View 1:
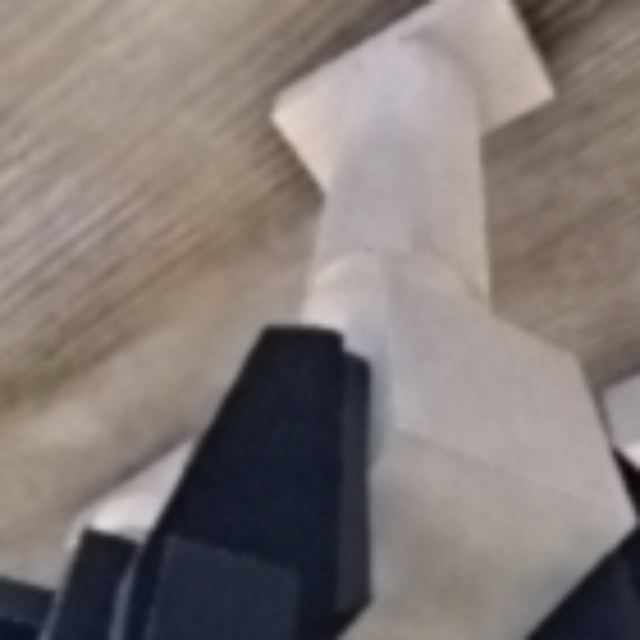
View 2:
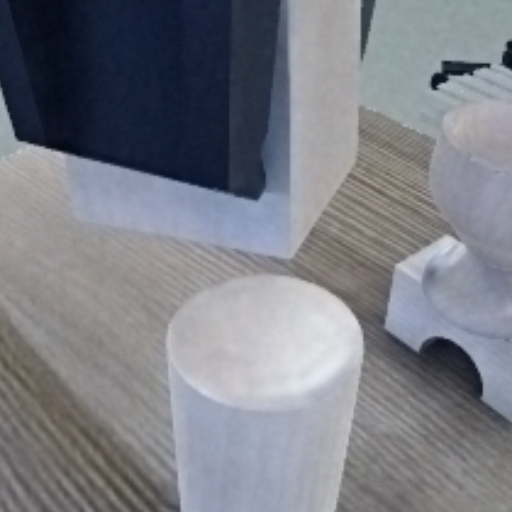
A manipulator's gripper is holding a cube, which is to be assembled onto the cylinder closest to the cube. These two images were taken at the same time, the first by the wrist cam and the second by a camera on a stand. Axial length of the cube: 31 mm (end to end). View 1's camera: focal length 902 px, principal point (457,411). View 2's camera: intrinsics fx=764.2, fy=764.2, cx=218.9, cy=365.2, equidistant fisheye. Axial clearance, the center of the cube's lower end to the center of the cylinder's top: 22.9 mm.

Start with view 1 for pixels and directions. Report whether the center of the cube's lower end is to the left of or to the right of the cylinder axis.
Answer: Right
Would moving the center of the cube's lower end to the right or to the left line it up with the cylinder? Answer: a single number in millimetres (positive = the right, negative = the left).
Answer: -4.7
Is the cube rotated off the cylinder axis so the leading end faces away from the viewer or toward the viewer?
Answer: Away
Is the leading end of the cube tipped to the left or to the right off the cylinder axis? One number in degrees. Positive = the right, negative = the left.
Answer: -5
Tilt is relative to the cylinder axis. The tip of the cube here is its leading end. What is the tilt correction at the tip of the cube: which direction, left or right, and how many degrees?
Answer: Right, 5°
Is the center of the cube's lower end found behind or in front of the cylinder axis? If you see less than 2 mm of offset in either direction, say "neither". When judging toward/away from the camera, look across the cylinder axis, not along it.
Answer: In front
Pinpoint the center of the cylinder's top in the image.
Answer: (395,330)
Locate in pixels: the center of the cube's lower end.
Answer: (425,395)
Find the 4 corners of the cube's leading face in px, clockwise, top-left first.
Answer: (382,262), (576,354), (459,501), (277,434)
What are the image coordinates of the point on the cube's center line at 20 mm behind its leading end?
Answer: (438,499)
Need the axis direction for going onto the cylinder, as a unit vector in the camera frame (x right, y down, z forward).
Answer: [-0.01, -0.64, 0.77]
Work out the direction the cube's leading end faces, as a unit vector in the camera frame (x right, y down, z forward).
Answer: [-0.11, -0.62, 0.78]
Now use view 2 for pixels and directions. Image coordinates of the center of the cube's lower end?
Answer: (223,187)
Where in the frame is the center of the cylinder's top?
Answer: (265,333)
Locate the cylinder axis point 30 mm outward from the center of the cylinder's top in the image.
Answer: (271,158)
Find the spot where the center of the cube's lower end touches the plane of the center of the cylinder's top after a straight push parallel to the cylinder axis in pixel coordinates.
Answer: (225,314)
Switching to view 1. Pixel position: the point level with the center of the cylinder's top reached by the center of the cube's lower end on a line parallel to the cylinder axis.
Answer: (428,300)
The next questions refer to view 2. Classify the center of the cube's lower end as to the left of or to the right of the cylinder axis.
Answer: Left
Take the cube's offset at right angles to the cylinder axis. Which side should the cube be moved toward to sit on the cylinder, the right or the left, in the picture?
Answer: right
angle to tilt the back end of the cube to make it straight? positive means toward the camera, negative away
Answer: +5°
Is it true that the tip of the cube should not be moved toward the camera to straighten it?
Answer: Yes
